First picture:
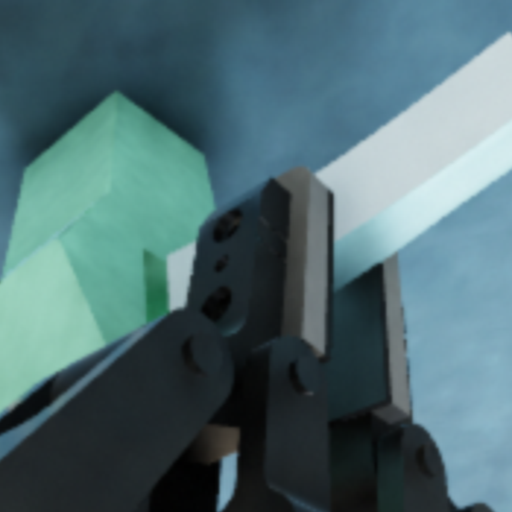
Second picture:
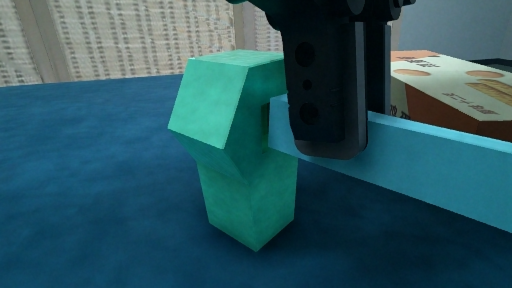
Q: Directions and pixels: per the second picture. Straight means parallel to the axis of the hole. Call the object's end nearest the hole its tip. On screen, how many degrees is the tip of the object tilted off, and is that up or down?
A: 1.6°, up
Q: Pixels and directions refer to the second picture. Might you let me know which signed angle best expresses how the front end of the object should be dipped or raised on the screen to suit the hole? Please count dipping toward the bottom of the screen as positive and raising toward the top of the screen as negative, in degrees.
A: +1.6°
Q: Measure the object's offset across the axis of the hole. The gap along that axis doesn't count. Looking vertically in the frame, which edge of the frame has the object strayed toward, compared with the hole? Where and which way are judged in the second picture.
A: The top edge
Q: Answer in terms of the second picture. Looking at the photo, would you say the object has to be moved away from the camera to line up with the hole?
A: Yes
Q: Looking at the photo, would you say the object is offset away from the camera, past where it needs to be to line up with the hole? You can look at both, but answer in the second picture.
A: No
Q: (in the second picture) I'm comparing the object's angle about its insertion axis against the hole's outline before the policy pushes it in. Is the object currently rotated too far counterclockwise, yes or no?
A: No.
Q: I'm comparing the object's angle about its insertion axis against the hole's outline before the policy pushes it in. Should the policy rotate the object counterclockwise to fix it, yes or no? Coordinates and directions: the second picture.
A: Yes.
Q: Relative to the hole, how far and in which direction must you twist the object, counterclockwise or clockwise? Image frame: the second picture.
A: Twist it 3.9° counterclockwise.
